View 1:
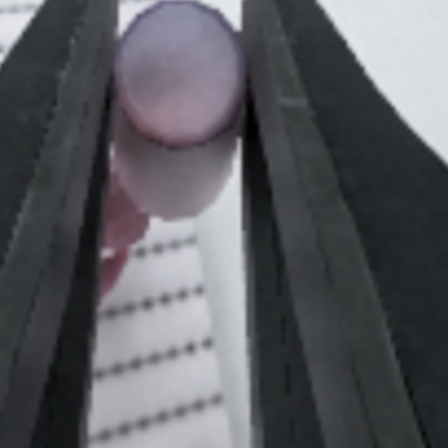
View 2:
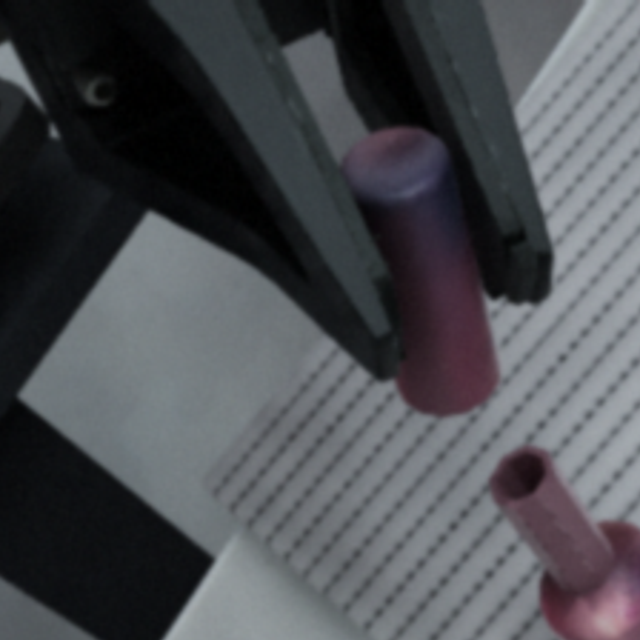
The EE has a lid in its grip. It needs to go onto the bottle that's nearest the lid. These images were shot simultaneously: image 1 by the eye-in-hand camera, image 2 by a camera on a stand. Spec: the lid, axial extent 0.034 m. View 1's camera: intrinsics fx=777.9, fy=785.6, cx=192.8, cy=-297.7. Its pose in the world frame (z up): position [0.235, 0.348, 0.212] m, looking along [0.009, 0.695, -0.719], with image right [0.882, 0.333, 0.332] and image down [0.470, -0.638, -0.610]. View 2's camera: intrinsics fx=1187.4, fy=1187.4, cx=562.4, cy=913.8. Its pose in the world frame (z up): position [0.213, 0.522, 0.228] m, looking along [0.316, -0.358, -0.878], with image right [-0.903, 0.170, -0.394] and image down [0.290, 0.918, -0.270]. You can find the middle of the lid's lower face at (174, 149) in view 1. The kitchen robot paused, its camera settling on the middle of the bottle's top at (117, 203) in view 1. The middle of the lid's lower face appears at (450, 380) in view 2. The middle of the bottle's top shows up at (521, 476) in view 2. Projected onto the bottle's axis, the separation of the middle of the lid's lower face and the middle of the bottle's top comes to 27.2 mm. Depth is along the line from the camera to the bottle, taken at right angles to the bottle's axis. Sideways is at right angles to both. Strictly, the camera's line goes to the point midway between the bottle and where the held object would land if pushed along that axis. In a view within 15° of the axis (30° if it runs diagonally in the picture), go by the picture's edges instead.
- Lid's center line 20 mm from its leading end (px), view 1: (177, 105)
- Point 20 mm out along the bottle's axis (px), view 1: (155, 181)
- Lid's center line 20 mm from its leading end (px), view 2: (418, 259)
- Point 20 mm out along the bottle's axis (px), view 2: (466, 400)
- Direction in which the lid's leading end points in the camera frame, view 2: [0.13, 0.41, 0.90]
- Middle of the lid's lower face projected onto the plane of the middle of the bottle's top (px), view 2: (526, 486)
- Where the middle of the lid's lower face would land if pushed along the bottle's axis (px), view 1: (120, 184)
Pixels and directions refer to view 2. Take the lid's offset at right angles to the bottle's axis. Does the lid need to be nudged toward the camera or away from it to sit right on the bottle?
Away from it
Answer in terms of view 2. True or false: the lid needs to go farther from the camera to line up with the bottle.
True
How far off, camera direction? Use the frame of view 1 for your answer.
1.6 mm too far from the camera.
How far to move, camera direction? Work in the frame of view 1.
1.6 mm toward the camera.
